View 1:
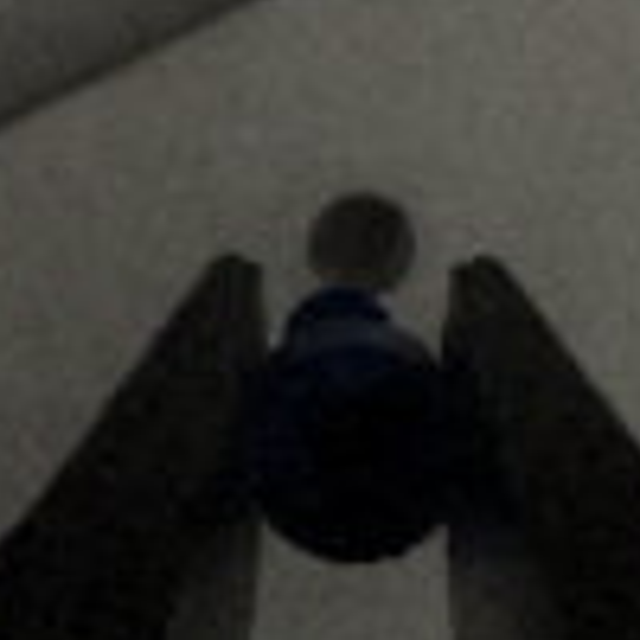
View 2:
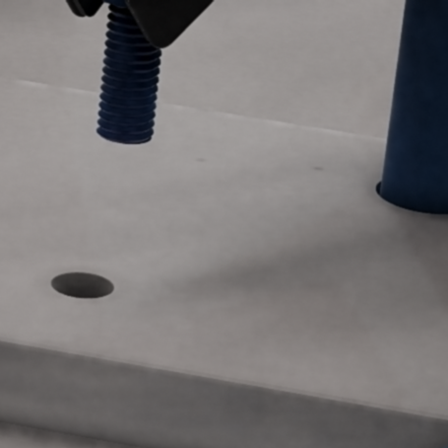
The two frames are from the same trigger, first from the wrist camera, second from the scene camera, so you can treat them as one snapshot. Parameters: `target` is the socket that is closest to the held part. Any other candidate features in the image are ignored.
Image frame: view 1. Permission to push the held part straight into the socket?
Not yet. Shift the held part 2.7 mm to the right and 3.2 mm toward the top of the picture. Then slide it straight in.
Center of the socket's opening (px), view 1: (361, 246)
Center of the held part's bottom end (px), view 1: (338, 341)
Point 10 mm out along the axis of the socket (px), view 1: (367, 266)
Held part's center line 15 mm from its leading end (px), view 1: (345, 392)
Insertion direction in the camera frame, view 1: [-0.03, -0.12, 0.99]
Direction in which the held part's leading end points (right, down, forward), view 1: [-0.02, -0.13, 0.99]
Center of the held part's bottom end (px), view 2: (124, 135)
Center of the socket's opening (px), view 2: (82, 284)
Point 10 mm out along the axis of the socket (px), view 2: (88, 220)
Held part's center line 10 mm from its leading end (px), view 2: (131, 68)
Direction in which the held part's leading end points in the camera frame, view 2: [-0.10, 0.91, 0.41]
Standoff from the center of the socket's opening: 23.1 mm
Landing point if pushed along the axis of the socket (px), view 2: (111, 284)
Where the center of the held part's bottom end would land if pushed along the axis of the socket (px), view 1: (328, 284)
